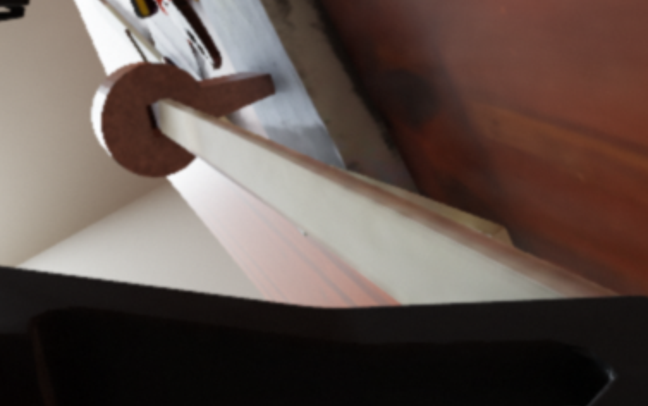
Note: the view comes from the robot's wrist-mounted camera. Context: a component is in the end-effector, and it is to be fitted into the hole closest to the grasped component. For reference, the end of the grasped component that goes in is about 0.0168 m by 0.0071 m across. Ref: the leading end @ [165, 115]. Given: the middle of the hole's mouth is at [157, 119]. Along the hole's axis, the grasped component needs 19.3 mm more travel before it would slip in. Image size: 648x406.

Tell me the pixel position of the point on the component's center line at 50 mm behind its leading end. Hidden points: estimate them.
[188, 128]
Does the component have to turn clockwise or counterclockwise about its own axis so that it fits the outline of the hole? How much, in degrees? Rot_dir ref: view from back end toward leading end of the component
Counterclockwise, 10°
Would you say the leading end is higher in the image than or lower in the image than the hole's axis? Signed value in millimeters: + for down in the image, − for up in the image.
-4
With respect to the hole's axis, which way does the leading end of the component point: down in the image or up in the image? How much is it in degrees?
Up, 1°
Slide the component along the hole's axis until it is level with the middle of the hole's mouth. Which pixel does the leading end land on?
[157, 111]
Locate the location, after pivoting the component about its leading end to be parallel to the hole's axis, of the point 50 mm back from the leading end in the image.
[192, 126]
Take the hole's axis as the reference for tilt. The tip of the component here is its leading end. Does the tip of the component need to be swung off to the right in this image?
No.
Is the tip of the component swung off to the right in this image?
Yes.
